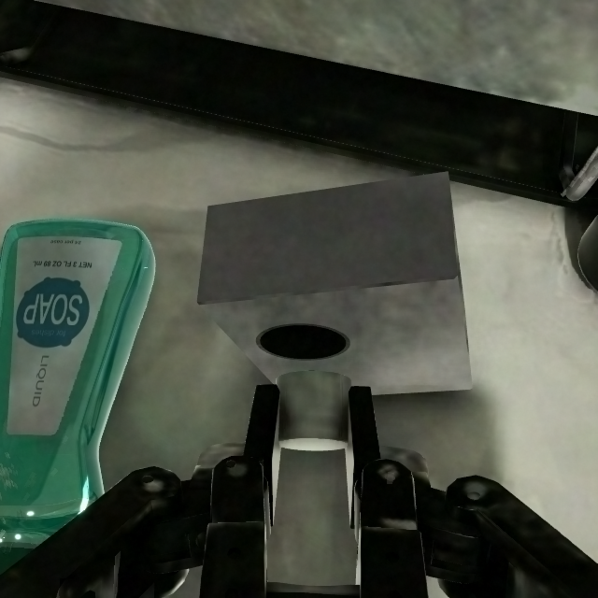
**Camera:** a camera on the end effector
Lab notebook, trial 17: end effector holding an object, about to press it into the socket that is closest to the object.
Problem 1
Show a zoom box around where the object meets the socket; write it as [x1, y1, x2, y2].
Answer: [210, 320, 380, 490]
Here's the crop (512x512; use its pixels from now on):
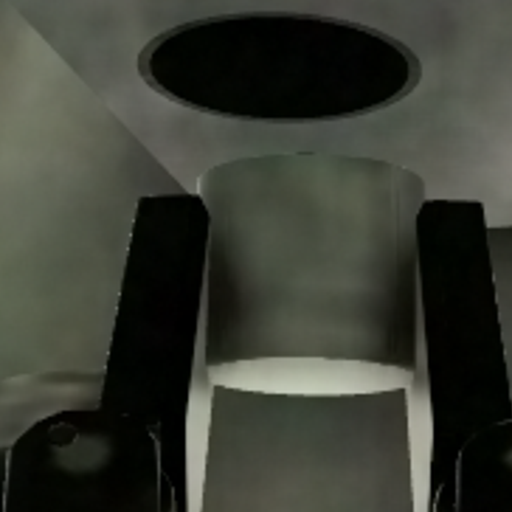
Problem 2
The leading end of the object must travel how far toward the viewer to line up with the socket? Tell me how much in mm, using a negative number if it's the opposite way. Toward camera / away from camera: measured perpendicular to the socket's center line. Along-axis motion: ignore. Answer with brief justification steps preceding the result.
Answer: Leading end at [311, 184], socket at [279, 71]
Gap along the axis ≈ 5.2 mm
Pushed straight in, it lands at [312, 134]
Its miss has a component of 62.8 px away from the viewer
Scale that way ≈ 3.85 px/mm
Offset = 62.8 / 3.85 = 16.3 mm
=> 16.3
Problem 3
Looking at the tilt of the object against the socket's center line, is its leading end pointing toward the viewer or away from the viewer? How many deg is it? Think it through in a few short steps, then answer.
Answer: Leading end at [311, 184]
10 mm back along its center line: [310, 283]
If it were straight, that would be at [309, 281]
The difference has a component of 2.3 px away from the viewer
At about 3.0 px/mm, that's 2.3 / 3.0 = 0.8 mm
Its rear end leans asin(0.8 / 10) = 5° that way, so its leading end points toward the viewer
=> 5° toward
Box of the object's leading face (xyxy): [197, 152, 425, 212]
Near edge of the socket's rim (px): [279, 17]
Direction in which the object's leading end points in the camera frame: [0.02, -0.92, 0.38]
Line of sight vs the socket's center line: 67°
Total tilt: 4°
